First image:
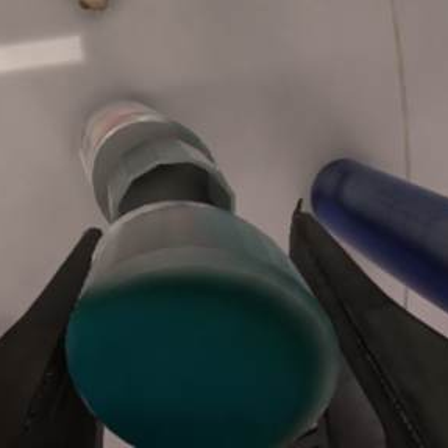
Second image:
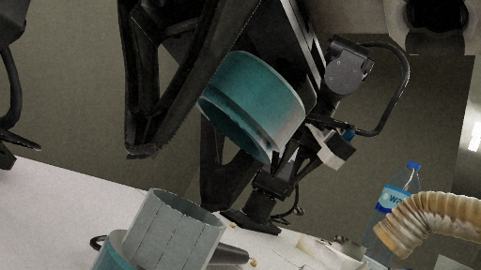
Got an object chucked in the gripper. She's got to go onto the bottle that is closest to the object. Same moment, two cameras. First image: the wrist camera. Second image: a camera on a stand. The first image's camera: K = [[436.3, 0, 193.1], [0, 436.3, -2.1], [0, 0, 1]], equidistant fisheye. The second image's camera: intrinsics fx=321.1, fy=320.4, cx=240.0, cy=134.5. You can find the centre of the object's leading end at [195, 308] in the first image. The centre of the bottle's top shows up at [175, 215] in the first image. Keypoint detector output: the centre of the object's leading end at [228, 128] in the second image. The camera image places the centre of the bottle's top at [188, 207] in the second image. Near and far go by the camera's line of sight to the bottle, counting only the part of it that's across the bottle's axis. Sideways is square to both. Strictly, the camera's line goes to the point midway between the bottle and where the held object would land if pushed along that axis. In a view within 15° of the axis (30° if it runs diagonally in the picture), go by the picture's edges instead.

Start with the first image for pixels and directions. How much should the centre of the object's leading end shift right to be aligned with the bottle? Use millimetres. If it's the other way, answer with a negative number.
4.9

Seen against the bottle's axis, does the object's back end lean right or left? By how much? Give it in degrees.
12° left

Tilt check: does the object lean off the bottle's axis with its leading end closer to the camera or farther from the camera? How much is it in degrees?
11° farther

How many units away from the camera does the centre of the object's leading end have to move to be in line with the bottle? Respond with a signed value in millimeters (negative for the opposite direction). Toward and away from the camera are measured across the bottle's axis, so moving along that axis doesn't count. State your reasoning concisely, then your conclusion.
The first image: leading end at [195, 308], bottle at [175, 215]
The second image: leading end at [228, 128], bottle at [188, 207]
Let g be the gap along the axis, d the offset away from the first image's camera, and s the offset to the right in the first image
s ≈ -4.9 mm
In the first image it looks 17.0 mm out along the axis: 0.44 g + 0.9 d + 0.05 s = 17.0
In the second image it looks 33.4 mm out along the axis: 0.98 g + 0.08 d - 0.16 s = 33.4
Solving: g = 33.0 mm, d = 3.0 mm
Final answer: -3.0

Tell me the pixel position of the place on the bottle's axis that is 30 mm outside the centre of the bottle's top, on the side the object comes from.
[210, 277]

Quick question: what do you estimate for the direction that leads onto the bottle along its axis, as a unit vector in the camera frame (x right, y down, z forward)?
[-0.24, 0.08, 0.97]

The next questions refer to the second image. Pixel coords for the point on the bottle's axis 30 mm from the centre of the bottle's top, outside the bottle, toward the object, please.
[226, 134]

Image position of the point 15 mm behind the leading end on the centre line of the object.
[253, 101]

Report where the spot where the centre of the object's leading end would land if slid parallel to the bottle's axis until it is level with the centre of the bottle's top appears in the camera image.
[188, 204]

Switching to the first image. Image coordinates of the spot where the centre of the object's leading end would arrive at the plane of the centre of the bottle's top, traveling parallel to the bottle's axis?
[162, 233]

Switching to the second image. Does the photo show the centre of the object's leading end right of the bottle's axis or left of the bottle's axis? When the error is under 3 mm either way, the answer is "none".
none
